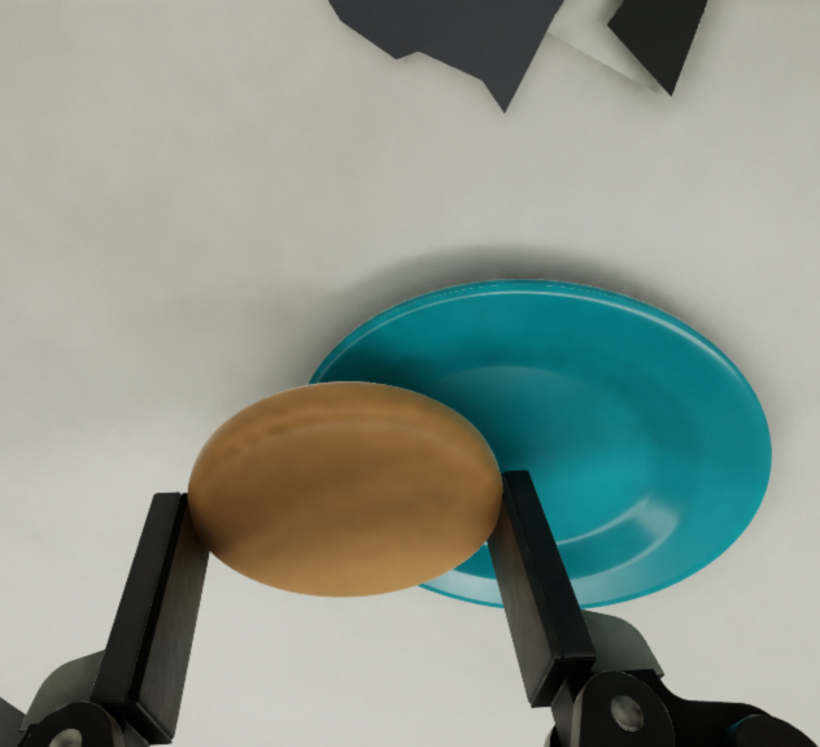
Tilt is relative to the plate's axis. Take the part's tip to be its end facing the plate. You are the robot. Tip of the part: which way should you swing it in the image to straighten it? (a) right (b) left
a
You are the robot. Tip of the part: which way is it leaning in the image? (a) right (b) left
b
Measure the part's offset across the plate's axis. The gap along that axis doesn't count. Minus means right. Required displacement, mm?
-35.0 mm
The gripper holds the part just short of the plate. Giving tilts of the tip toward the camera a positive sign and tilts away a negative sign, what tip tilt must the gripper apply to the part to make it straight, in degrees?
-3°
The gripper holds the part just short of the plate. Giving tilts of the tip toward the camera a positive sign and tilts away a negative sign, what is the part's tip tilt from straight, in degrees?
+3°
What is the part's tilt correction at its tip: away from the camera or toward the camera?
The tip needs 3° away from the camera.
